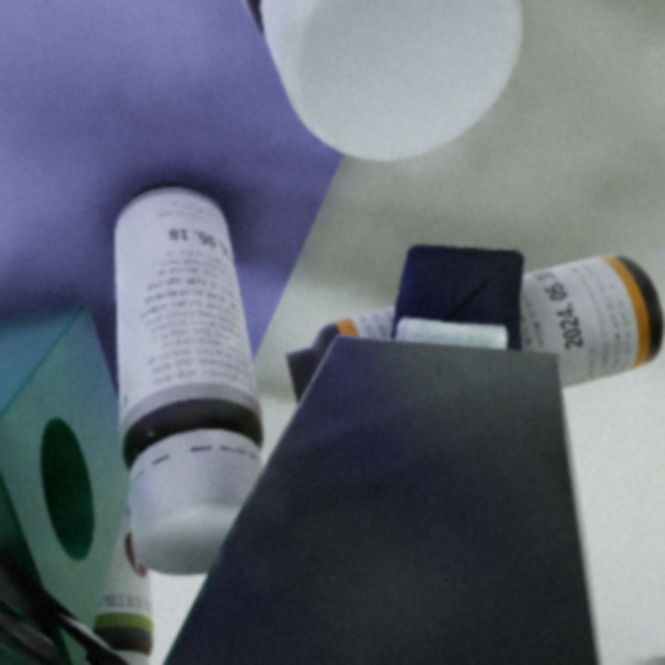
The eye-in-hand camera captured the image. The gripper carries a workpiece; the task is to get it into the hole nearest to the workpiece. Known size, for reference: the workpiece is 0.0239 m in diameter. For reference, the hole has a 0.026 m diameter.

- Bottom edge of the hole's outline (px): (83, 560)
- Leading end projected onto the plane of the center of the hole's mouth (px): (65, 451)
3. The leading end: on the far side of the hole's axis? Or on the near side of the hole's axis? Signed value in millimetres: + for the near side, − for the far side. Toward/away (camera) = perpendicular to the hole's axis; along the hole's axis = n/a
-1.6
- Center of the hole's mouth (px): (69, 487)
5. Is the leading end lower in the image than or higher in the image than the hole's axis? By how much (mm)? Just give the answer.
Higher, 6.5 mm
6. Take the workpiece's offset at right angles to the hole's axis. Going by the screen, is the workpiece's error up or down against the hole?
The error is up on the screen.
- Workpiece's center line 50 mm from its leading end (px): (542, 331)
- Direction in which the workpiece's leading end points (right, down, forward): [-0.97, 0.23, -0.12]
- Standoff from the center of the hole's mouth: 43.0 mm
